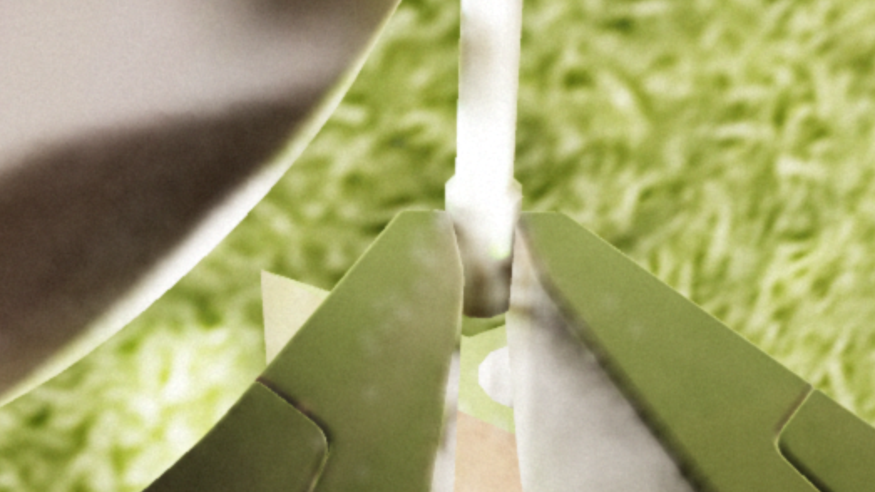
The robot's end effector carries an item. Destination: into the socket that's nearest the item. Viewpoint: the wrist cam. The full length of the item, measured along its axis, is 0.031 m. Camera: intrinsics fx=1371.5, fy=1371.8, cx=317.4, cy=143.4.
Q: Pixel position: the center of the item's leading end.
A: (479, 294)
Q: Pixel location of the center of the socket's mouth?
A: (528, 376)
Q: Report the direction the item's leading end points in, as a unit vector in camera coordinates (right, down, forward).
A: [0.03, 0.84, 0.54]
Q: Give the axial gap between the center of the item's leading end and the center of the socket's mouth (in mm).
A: 11.5 mm
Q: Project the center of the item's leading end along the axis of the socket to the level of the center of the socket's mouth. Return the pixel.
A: (475, 401)
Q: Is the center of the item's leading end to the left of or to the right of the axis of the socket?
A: left
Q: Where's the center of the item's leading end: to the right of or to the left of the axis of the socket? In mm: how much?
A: left, 4.4 mm
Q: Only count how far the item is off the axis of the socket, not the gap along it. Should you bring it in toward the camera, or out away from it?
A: Out away from it
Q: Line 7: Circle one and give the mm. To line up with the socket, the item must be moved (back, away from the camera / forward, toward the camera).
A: Back, away from the camera, 3.6 mm
